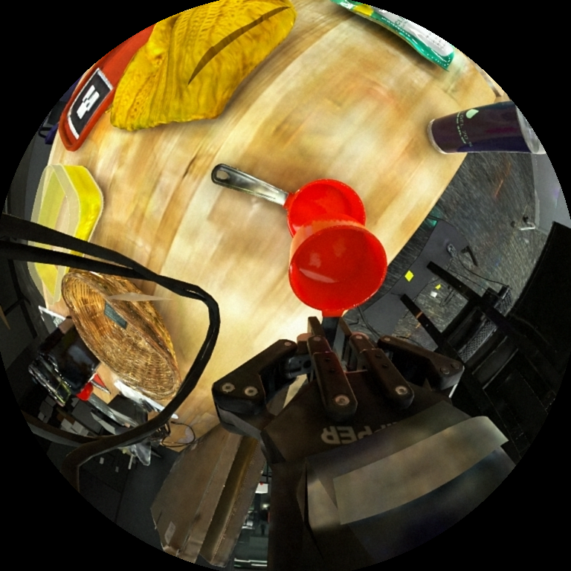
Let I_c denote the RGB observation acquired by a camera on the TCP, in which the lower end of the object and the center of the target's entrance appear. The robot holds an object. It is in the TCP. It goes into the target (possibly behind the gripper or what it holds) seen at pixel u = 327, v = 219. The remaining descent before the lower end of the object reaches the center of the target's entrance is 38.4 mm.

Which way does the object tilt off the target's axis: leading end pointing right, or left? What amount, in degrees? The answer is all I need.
0 degrees

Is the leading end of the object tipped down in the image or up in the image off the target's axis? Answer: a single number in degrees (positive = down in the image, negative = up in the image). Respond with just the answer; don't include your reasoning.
-9

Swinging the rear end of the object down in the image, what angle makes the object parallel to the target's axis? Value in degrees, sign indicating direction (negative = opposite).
-9

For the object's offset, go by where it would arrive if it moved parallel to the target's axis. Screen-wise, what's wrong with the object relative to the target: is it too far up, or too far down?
It's too far down on the screen.

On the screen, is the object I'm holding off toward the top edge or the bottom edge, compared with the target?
bottom
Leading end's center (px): [330, 251]
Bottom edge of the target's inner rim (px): [325, 255]
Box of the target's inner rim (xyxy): [289, 181, 363, 255]
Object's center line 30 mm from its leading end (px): [339, 272]
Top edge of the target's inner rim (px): [329, 181]
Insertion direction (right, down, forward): [0.00, -0.45, 0.89]
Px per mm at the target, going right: 1.1
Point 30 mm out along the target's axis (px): [335, 224]
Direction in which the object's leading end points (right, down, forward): [0.00, -0.58, 0.82]
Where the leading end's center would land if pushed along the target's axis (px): [321, 239]
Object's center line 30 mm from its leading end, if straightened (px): [341, 265]
